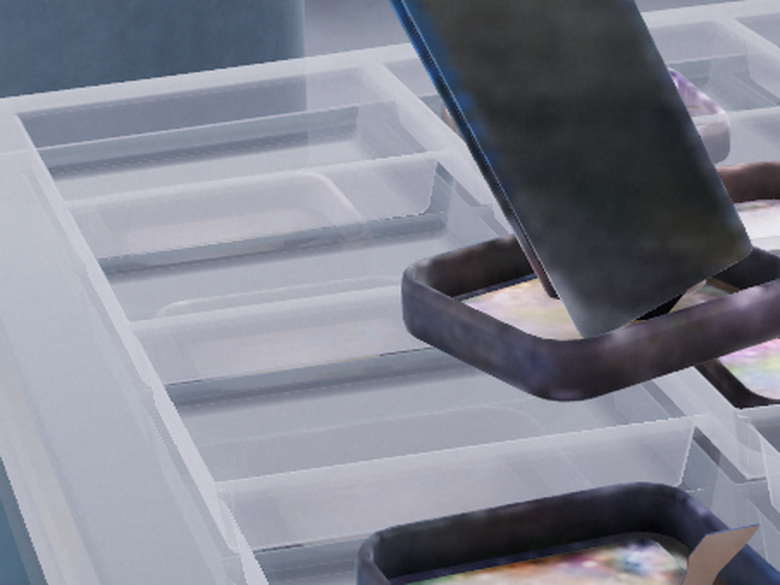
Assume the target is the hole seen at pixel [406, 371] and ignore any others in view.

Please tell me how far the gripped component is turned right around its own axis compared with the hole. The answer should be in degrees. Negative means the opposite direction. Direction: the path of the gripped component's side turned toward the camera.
19
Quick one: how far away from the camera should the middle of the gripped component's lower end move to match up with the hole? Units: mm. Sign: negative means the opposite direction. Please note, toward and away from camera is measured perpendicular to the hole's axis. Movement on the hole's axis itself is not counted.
-8.8
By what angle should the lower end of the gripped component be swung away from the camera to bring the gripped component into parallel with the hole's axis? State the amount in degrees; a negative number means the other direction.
1
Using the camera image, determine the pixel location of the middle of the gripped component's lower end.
(598, 330)
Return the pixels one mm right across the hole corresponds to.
7.2
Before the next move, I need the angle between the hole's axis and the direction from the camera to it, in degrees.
66 degrees
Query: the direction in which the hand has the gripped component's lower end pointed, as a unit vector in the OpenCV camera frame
[0.07, 0.94, 0.33]
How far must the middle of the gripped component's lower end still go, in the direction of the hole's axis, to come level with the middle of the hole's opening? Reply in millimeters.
2.4 mm
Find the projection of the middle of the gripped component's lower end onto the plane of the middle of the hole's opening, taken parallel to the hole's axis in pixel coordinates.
(597, 346)
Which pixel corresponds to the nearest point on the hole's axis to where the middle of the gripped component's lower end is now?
(406, 355)
